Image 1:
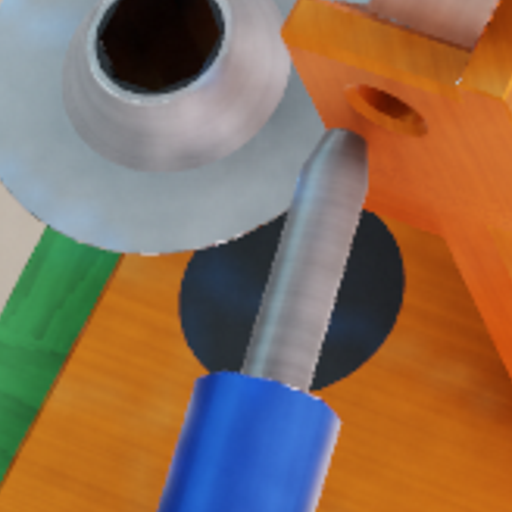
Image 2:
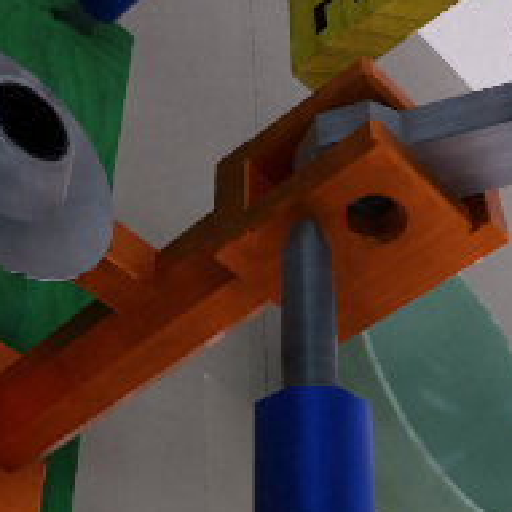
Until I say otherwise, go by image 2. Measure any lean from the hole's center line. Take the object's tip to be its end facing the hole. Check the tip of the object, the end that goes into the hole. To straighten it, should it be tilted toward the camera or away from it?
Away from it
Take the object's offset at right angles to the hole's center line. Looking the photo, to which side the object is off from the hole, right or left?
Left
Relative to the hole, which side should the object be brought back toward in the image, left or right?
Right
